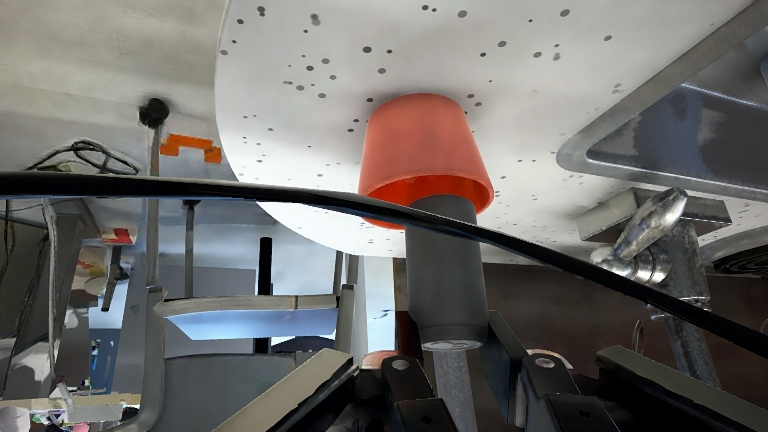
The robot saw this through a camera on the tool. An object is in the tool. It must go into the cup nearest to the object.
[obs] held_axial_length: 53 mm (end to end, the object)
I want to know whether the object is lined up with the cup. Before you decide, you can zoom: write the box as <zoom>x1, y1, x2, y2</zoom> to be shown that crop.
<zoom>290, 120, 580, 410</zoom>
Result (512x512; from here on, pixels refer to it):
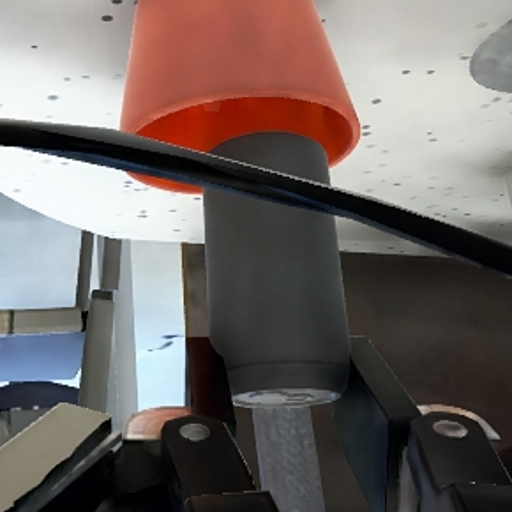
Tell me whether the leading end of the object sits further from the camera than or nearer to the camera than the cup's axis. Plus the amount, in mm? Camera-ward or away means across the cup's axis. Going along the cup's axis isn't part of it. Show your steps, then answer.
Leading end at x=263, y=155, cup at x=237, y=151
Gap along the axis ≈ 4.9 mm
Pushed straight in, it lands at x=260, y=135
Its miss has a component of 13.4 px nearer to the camera
Scale that way ≈ 1.78 px/mm
Offset = 13.4 / 1.78 = 7.5 mm
Answer: Nearer, 7.5 mm
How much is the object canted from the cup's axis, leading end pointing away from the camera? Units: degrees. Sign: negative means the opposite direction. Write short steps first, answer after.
If it were straight, the object would be seen about 67° from end-on
It's seen about 64° from end-on
Its rear end leans 67 - 64 = 3° nearer to the camera, so its leading end points further from the camera
Answer: 3
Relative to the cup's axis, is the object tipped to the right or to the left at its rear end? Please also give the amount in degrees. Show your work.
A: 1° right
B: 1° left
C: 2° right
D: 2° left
Leading end at x=263, y=155
50 mm back along its center line: x=282, y=382
If it were straight, that would be at x=291, y=383
The difference has a component of 9.0 px to the left
At about 5.09 px/mm, that's 9.0 / 5.09 = 1.8 mm
Its rear end leans asin(1.8 / 50) = 2° that way, so its leading end points to the right
Answer: D
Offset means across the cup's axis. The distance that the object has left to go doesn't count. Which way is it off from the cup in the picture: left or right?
Right
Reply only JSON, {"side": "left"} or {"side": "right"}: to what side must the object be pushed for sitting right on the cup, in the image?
{"side": "left"}
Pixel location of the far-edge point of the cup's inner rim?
x=243, y=191
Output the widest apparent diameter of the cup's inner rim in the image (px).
228 px
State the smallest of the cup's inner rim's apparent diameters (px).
93 px
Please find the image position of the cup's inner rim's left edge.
x=125, y=164
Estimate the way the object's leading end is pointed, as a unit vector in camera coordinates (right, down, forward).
[-0.02, -0.90, 0.43]
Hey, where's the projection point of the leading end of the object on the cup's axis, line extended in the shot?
x=239, y=170
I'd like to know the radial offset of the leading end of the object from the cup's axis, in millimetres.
9.4 mm
